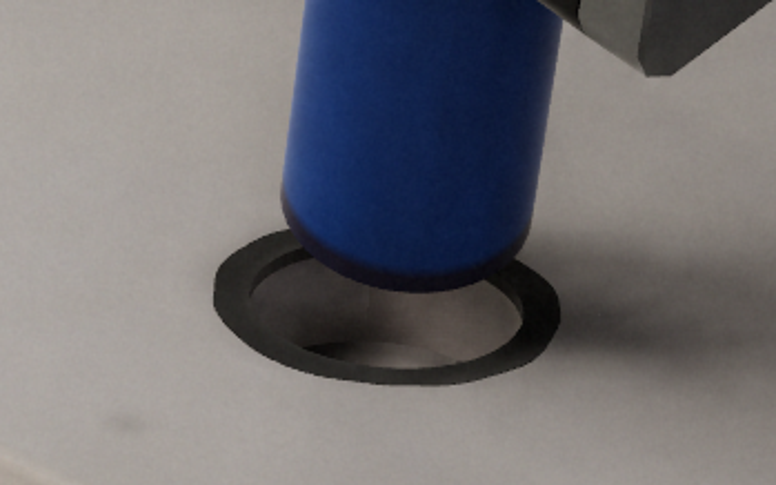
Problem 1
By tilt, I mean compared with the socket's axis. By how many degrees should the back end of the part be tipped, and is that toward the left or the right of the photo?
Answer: 2.2°, toward the left.
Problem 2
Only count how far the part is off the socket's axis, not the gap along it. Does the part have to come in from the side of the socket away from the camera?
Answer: Yes
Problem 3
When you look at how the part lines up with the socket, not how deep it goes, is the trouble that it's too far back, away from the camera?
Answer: Yes
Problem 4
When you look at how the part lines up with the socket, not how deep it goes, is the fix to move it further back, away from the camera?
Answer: No
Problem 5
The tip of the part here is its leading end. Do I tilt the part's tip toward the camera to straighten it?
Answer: Yes.
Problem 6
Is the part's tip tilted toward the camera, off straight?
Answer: No.
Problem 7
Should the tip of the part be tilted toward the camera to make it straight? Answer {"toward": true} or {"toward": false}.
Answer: {"toward": true}
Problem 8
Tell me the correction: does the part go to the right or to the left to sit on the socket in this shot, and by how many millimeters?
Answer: To the left, 0.7 millimeters
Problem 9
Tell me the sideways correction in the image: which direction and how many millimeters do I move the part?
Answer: Left, 0.7 mm
